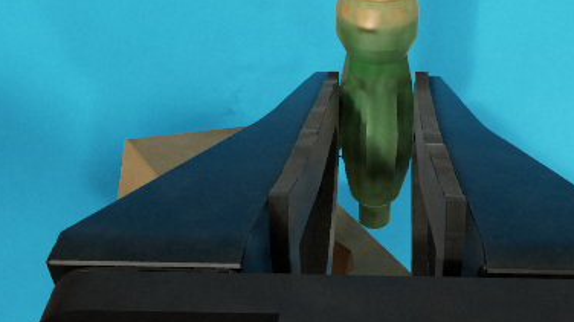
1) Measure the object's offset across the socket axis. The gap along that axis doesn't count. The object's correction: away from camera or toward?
Toward the camera.
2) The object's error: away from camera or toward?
Away from the camera.
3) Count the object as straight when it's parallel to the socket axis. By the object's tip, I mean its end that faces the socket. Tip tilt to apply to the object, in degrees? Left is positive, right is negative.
+12°
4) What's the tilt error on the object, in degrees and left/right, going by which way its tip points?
12° right
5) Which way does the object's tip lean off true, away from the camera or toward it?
Away
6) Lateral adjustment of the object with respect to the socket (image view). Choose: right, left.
Left
